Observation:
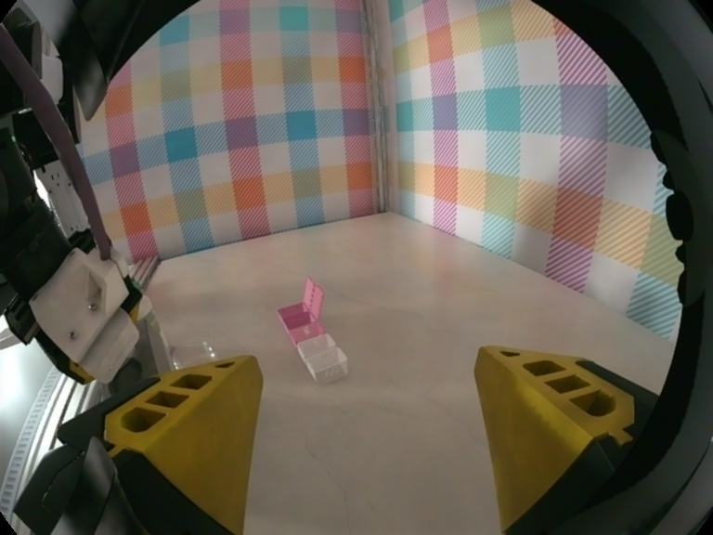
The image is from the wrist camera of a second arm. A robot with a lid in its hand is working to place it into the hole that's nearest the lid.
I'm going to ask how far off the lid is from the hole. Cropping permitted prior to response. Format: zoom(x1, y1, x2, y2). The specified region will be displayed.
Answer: zoom(60, 270, 220, 430)
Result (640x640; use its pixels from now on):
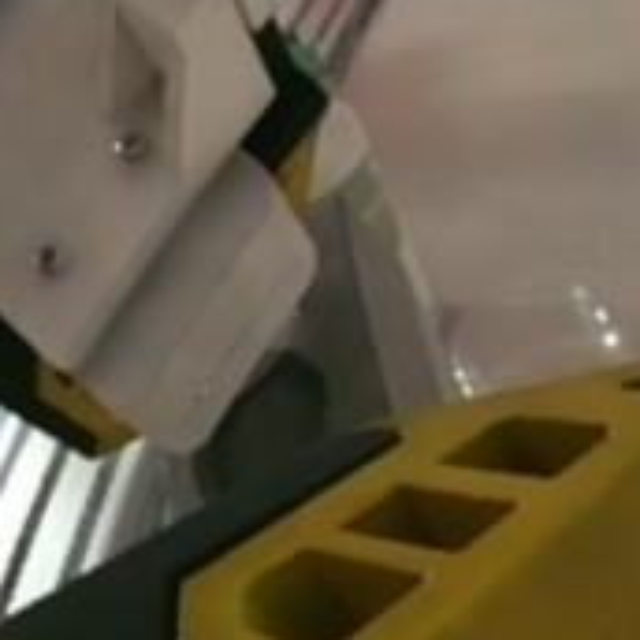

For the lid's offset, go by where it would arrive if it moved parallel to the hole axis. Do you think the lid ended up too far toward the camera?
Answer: No

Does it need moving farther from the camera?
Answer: No.

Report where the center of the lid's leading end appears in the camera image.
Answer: x=237, y=328

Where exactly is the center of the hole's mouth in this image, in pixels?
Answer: x=256, y=430

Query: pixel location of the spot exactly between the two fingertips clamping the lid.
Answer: x=237, y=325

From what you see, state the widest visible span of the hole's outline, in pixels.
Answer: 183

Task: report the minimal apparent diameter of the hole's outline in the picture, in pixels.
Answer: 117

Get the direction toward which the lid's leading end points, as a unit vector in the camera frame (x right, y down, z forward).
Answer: [0.09, 0.73, 0.68]

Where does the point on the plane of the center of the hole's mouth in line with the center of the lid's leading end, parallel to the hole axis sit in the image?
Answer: x=245, y=336

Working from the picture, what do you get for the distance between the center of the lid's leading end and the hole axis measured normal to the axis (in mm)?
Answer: 28.4

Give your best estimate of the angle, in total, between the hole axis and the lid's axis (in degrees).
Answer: 2
